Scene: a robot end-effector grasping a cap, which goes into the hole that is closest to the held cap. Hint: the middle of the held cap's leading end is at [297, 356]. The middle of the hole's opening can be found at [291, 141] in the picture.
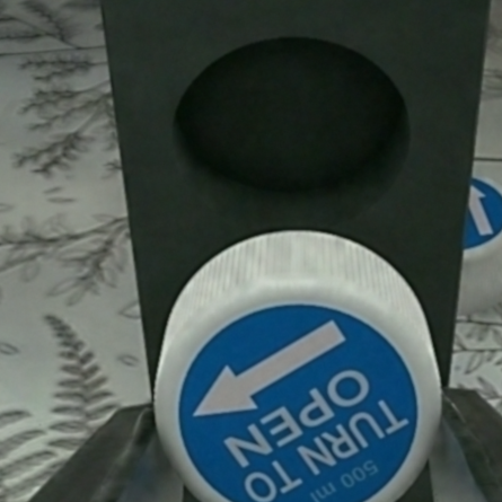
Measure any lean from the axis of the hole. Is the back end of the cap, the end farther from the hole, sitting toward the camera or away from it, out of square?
Toward the camera
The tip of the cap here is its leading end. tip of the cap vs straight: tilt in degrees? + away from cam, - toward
+22.5°
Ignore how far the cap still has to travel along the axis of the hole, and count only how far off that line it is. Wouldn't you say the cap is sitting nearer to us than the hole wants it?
No
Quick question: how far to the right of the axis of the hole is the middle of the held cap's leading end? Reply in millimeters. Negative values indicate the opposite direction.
-0.5
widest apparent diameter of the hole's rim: 239 px
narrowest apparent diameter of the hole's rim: 195 px
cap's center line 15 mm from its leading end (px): [298, 413]
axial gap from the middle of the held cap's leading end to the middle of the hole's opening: 37.0 mm
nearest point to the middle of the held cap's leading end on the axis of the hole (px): [300, 338]
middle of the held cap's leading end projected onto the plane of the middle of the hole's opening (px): [288, 159]
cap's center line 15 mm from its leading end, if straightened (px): [301, 458]
